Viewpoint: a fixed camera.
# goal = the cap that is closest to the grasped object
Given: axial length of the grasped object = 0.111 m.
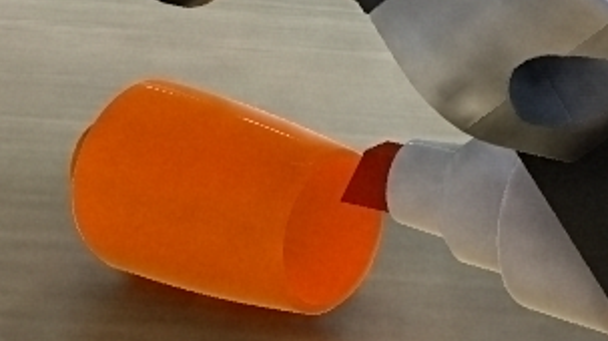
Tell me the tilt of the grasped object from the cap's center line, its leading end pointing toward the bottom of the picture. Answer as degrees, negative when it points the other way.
3

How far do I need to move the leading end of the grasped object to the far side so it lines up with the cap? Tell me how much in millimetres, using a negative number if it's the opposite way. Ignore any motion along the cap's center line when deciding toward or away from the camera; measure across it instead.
1.9

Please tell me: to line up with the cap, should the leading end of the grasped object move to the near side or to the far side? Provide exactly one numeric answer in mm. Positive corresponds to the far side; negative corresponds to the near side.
1.9

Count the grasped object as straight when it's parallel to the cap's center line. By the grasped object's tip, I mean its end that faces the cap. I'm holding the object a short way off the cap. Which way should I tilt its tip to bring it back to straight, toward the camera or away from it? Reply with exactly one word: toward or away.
away

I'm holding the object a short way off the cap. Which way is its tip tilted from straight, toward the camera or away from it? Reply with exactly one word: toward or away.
toward

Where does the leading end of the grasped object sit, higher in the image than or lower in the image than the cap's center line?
Higher

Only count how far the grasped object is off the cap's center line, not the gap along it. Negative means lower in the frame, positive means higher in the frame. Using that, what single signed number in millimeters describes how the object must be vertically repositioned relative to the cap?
-4.9 mm
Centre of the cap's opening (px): [331, 232]
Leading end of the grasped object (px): [351, 179]
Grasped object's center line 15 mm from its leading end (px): [501, 212]
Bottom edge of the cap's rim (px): [311, 303]
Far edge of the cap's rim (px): [373, 244]
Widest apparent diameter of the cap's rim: 147 px
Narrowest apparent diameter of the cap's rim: 89 px
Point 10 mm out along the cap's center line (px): [421, 260]
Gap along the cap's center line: 1.9 mm
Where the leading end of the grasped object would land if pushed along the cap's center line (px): [334, 174]
